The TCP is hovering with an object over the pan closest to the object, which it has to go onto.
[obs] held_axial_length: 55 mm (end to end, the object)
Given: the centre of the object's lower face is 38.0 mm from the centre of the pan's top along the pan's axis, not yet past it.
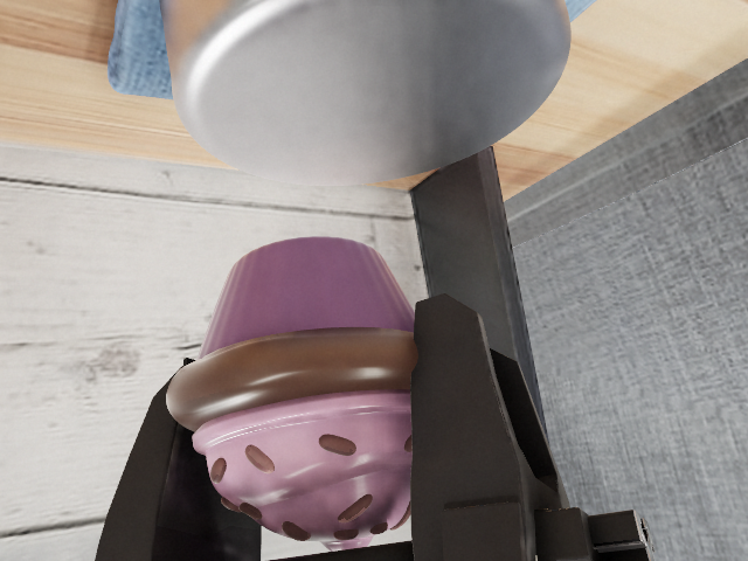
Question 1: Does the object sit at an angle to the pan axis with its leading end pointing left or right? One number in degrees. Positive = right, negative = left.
+2
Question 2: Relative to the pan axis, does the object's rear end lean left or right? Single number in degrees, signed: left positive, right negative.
+2
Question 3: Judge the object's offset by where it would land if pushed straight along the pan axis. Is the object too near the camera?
Yes
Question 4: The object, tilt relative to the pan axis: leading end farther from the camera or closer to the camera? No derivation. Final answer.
Farther
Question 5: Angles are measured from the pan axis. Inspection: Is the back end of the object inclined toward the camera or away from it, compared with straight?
The back end is inclined 5° toward the camera.
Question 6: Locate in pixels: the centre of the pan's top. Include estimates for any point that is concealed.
(378, 110)
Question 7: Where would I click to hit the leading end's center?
(307, 265)
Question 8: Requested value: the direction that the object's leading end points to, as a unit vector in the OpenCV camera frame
[-0.12, -0.93, 0.36]
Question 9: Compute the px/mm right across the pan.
4.3
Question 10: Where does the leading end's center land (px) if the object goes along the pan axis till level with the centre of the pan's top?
(285, 98)
